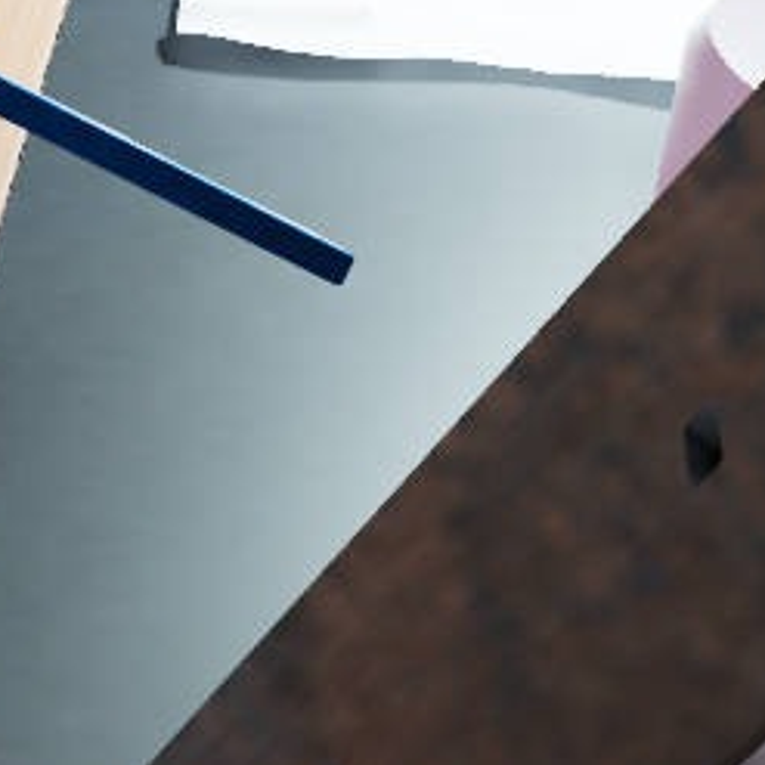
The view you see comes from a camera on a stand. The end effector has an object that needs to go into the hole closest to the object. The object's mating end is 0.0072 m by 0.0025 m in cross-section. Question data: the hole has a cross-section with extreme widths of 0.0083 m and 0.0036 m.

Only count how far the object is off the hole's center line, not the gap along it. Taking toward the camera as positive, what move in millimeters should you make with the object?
2 mm
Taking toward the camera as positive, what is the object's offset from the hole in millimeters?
-2 mm
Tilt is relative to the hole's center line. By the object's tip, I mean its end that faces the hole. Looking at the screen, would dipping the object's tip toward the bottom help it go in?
Yes
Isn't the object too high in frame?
No
